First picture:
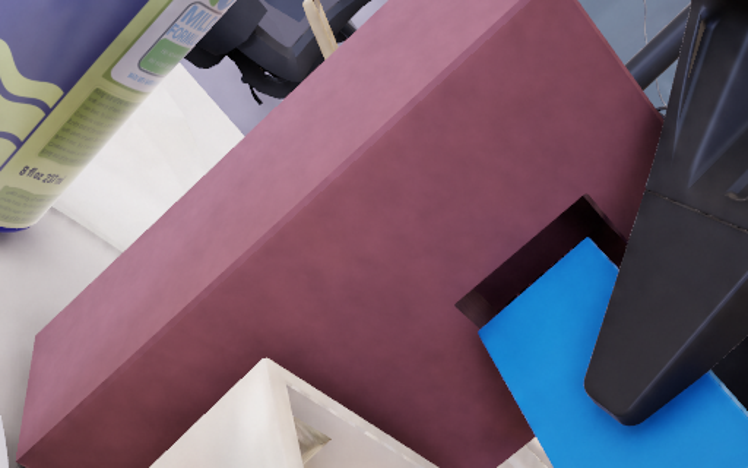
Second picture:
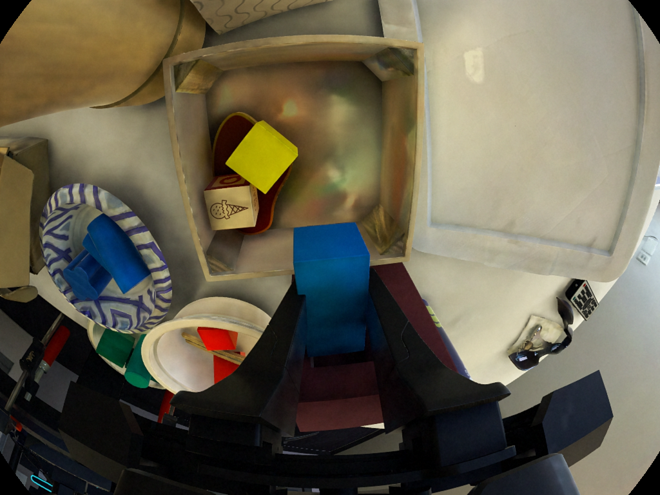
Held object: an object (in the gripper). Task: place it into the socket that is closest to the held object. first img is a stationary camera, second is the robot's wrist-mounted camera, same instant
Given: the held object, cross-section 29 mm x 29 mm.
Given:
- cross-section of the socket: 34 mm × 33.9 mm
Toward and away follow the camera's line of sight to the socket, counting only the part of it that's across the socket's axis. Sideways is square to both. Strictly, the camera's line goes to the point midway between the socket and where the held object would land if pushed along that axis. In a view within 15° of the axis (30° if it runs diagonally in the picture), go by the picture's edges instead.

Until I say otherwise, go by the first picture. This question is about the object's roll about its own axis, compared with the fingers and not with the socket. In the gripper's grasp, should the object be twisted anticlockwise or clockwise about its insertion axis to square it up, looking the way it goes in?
Clockwise

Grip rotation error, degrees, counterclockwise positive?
+6°

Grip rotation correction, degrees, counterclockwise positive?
-6°

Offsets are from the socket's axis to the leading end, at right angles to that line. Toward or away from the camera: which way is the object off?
Away from the camera

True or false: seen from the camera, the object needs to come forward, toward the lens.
True

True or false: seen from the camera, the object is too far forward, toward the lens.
False
